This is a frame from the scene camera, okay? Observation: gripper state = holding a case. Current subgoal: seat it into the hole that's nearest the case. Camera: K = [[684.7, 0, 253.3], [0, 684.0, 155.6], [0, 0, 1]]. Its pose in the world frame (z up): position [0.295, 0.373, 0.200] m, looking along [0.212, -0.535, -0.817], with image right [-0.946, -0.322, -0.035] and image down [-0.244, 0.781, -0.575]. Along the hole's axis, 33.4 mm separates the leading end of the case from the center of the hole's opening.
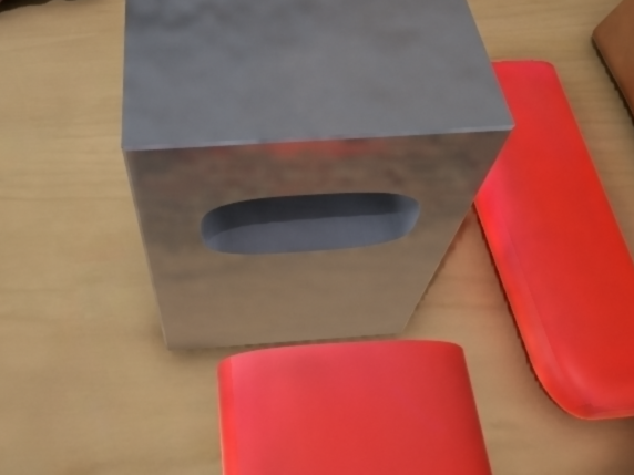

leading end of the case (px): [339, 364]
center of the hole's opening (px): [310, 224]
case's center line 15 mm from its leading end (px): [354, 455]
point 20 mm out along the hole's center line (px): [324, 313]
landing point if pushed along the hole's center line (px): [313, 200]

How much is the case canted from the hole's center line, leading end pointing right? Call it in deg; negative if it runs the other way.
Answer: 0

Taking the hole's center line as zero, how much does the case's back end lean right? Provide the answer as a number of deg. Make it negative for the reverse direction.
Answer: 0

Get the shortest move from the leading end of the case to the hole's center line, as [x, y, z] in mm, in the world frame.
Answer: [0.2, 0.1, -9.8]

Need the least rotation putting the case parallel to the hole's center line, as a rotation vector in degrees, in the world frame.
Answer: [-2, -1, 0]

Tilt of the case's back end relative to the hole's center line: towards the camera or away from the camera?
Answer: towards

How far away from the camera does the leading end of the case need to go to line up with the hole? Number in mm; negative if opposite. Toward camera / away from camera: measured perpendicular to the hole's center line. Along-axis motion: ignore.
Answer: +9.7

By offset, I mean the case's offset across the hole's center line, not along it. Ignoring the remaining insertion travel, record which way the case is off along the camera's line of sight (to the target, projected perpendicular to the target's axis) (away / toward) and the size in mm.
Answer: Toward, 9.7 mm

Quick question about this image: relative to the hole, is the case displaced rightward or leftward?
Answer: It's displaced rightward.

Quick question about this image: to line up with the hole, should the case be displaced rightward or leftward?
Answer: It should be displaced leftward.

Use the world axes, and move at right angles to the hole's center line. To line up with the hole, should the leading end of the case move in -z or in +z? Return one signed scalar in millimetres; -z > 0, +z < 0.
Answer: +9.8
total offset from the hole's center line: 9.8 mm
